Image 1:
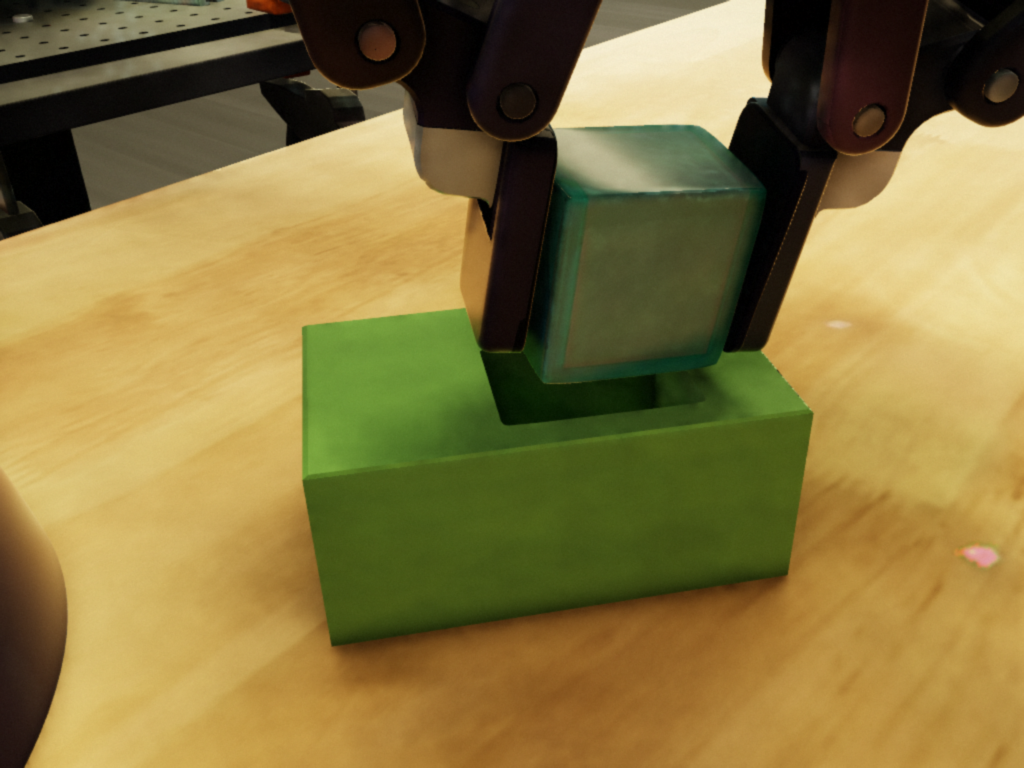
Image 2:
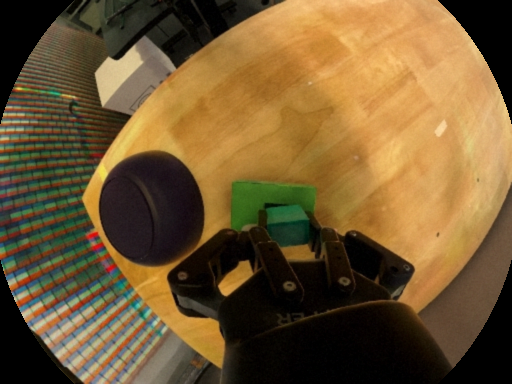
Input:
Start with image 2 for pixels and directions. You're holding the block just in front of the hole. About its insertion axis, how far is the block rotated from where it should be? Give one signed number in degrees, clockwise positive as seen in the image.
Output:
-9.1°
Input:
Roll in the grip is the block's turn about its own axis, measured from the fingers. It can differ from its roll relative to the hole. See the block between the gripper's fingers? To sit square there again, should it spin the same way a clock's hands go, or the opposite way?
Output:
It should spin the same way as a clock's hands, by 8.6°.
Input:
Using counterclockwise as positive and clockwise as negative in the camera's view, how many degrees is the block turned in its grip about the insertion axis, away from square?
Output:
+8.6°
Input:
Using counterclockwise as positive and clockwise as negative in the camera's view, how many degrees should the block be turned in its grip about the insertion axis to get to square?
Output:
-8.6°
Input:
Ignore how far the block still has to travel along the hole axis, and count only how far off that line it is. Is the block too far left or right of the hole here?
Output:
right
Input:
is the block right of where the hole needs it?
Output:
yes
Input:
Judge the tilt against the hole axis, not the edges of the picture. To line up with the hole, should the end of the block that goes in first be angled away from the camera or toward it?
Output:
away
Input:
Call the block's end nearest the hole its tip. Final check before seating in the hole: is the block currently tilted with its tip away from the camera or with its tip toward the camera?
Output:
It is tilted with its tip 9.3° toward the camera.
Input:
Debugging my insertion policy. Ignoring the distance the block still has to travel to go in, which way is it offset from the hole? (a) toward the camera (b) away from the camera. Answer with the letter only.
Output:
a
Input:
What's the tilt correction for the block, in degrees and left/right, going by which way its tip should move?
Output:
6.1° right
